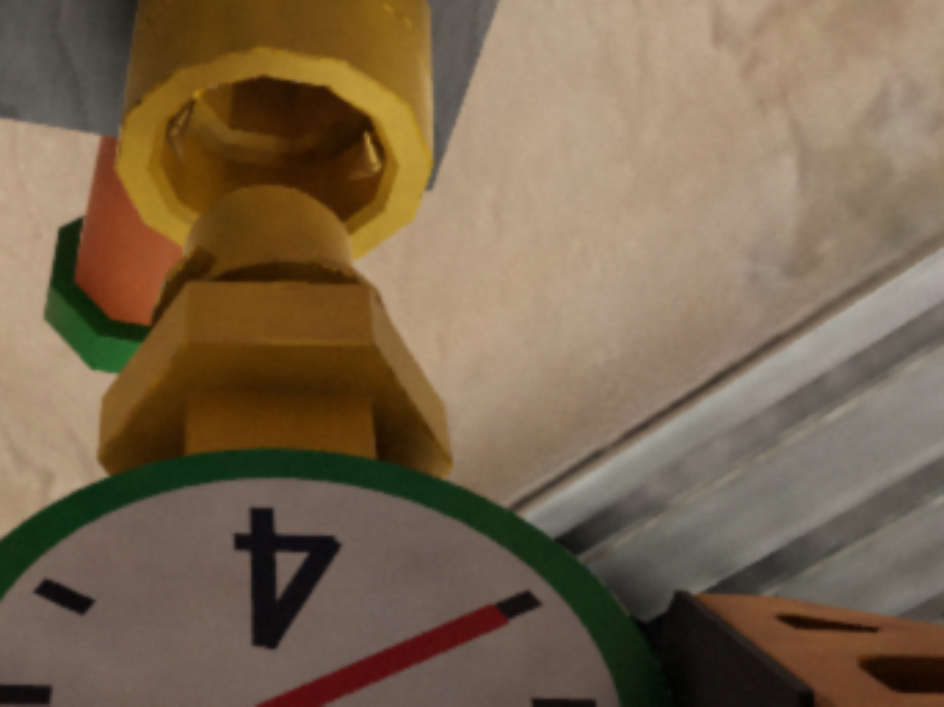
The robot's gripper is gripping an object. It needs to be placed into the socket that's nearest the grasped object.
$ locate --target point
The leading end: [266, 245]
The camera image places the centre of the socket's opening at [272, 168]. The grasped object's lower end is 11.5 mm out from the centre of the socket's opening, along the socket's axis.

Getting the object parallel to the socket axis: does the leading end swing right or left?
right
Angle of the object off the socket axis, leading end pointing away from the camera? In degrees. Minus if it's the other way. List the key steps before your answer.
If it were straight, the object would be seen about 47° from end-on
It's seen about 36° from end-on
Its tail end leans 47 - 36 = 11° closer to the camera, so its leading end points farther from the camera
Answer: +11
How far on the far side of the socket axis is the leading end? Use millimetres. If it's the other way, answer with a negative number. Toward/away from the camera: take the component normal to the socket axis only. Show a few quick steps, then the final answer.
Leading end at [266, 245], socket at [272, 168]
Gap along the axis ≈ 11.5 mm
Pushed straight in, it lands at [272, 154]
Its miss has a component of 13.5 px closer to the camera
Scale that way ≈ 7.6 px/mm
Offset = 13.5 / 7.6 = 1.8 mm
Answer: -1.8
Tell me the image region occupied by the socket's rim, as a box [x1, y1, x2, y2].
[156, 81, 390, 248]
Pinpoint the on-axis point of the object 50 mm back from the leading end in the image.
[282, 671]
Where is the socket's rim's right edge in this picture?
[390, 175]
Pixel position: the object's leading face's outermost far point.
[263, 310]
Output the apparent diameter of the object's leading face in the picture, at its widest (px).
163 px
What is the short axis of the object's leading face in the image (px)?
132 px
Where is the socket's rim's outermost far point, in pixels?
[267, 248]
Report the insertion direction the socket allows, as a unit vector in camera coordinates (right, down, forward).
[0.09, -0.66, 0.74]
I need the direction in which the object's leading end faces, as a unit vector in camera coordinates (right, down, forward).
[0.03, -0.50, 0.87]
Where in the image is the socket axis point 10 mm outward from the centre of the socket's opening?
[267, 246]
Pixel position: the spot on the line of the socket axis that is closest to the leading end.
[267, 258]
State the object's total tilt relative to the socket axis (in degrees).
12 deg
